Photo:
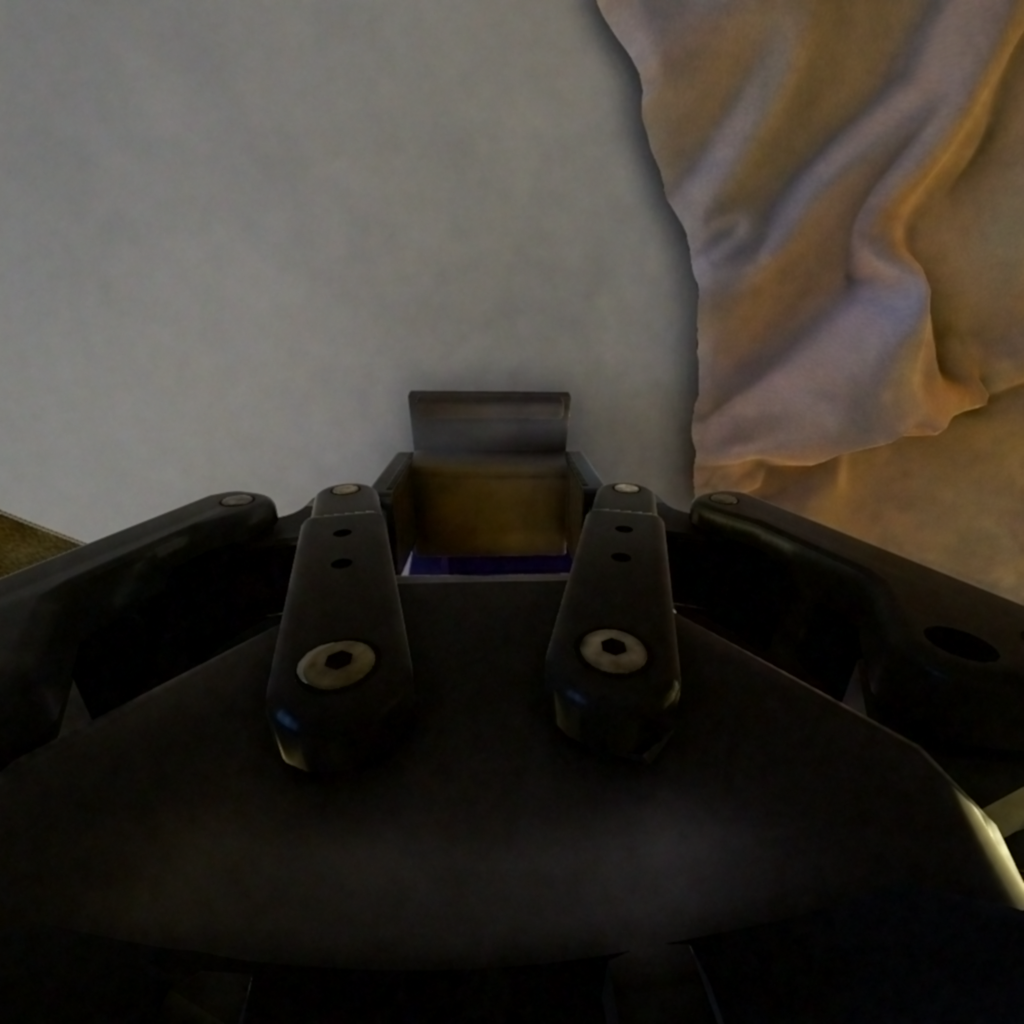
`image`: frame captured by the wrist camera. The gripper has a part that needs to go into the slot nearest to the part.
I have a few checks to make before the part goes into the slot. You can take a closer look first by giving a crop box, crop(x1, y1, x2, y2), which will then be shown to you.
crop(260, 320, 660, 720)
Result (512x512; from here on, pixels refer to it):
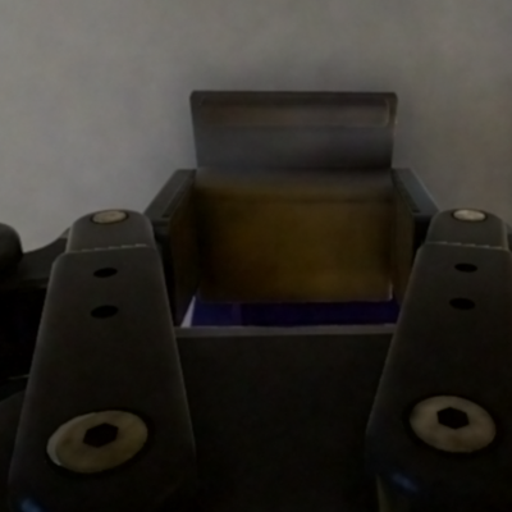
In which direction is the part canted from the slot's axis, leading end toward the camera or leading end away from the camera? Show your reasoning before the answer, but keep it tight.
If it were straight, the part would be seen about 46° from end-on
It's seen about 51° from end-on
Its back end leans 51 - 46 = 5° away from the camera, so its leading end points toward the camera
Answer: toward
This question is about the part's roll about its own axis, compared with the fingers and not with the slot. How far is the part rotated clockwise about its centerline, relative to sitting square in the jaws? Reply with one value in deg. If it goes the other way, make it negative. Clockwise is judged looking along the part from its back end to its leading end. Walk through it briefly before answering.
Across its leading end, its midline runs from (203, 278) to (385, 276)
Square in the fingers, that would run from (204, 277) to (385, 277)
So it's rolled about 1° counterclockwise
Answer: -1
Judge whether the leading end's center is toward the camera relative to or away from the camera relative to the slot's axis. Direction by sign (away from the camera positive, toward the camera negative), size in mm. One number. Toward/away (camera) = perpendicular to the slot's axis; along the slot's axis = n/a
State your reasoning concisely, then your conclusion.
Leading end at (295, 277), slot at (325, 292)
Gap along the axis ≈ 3.1 mm
Pushed straight in, it lands at (295, 287)
Its miss has a component of 4.9 px away from the camera
Scale that way ≈ 2.96 px/mm
Offset = 4.9 / 2.96 = 1.7 mm
Answer: 1.7
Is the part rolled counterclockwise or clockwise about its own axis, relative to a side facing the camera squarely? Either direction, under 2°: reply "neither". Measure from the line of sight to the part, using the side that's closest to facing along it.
neither
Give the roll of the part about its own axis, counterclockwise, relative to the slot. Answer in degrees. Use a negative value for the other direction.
0
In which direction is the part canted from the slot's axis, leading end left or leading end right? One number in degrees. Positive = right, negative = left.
-1
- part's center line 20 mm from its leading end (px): (295, 205)
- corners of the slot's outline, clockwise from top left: (236, 265), (409, 261), (423, 322), (230, 326)
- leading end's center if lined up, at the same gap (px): (325, 282)
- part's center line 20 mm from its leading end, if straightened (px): (294, 210)
